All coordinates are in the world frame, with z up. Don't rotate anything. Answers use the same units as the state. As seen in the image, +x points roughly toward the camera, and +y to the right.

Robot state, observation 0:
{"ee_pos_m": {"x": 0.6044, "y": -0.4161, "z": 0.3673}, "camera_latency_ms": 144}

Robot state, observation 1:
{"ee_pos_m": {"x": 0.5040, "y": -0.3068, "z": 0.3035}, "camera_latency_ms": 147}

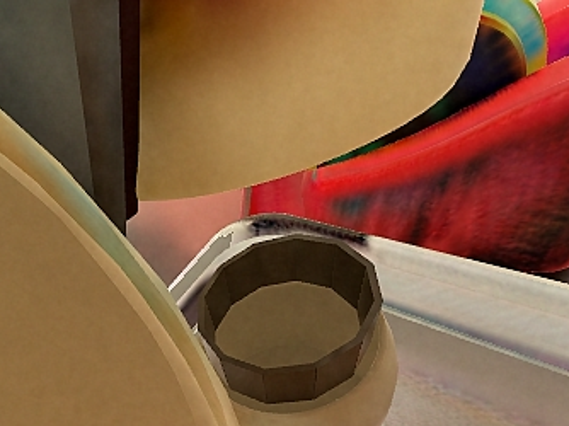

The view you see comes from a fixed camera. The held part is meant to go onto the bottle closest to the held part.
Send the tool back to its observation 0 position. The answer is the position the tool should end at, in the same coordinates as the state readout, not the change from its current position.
{"x": 0.6044, "y": -0.4161, "z": 0.3673}

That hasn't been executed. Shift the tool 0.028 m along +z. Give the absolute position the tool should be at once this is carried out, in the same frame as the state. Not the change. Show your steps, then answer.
Now at {"x": 0.5040, "y": -0.3068, "z": 0.3035}
Move by {"x": 0.0000, "y": 0.0000, "z": 0.0280}
x: 0.5040 + 0.0000 = 0.5040
y: -0.3068 + 0.0000 = -0.3068
z: 0.3035 + 0.0280 = 0.3315
Final answer: {"x": 0.5040, "y": -0.3068, "z": 0.3315}

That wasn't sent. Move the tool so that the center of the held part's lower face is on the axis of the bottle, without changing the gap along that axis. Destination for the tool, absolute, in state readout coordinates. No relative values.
{"x": 0.5025, "y": -0.3040, "z": 0.3035}
